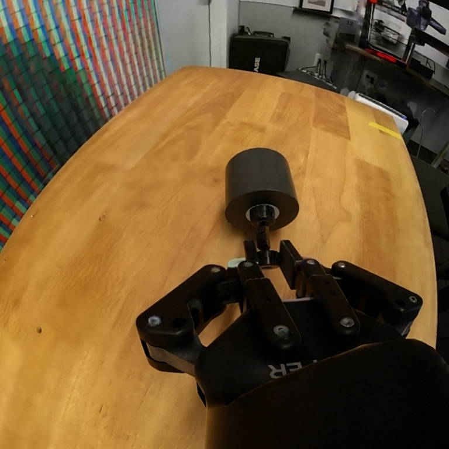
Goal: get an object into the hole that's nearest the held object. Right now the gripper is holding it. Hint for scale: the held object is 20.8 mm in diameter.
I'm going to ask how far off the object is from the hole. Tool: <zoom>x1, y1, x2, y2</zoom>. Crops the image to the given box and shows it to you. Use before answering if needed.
<zoom>200, 140, 340, 280</zoom>
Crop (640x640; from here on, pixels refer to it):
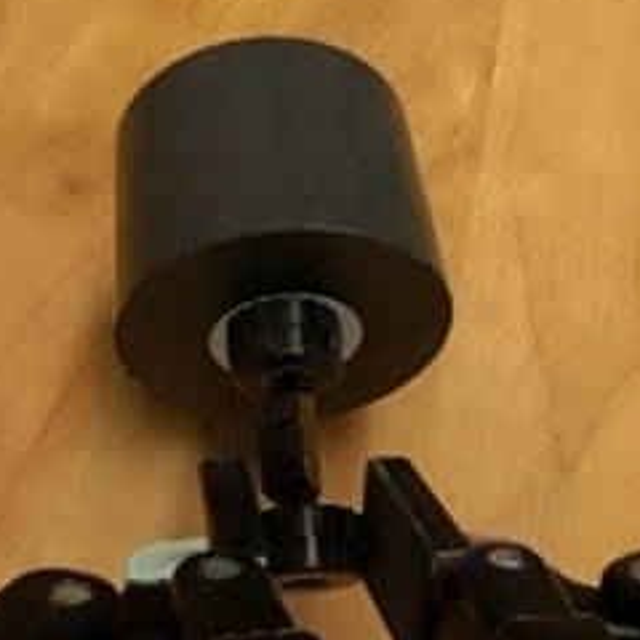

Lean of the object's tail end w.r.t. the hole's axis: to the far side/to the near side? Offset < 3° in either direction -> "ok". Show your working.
If it were straight, the object would be seen about 55° from end-on
It's seen about 64° from end-on
Its tail end leans 64 - 55 = 9° to the far side, so its leading end points to the near side
Answer: far side

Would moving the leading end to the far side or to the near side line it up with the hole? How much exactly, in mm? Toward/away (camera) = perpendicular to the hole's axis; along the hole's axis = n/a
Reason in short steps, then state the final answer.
Leading end at (281, 321), hole at (285, 340)
Gap along the axis ≈ 1.9 mm
Pushed straight in, it lands at (281, 313)
Its miss has a component of 27.3 px to the near side
Scale that way ≈ 3.07 px/mm
Offset = 27.3 / 3.07 = 8.9 mm
Answer: far side, 8.9 mm

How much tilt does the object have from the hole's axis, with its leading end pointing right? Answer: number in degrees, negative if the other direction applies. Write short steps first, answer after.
Leading end at (281, 321)
30 mm back along its center line: (295, 478)
If it were straight, that would be at (297, 467)
The difference has a component of 2.5 px left
At about 5.89 px/mm, that's 2.5 / 5.89 = 0.4 mm
Its tail end leans asin(0.4 / 30) = 1° that way, so its leading end points right
Answer: 1
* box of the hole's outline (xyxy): [223, 302, 347, 374]
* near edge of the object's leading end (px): (278, 294)
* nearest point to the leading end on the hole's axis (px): (286, 348)
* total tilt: 9°
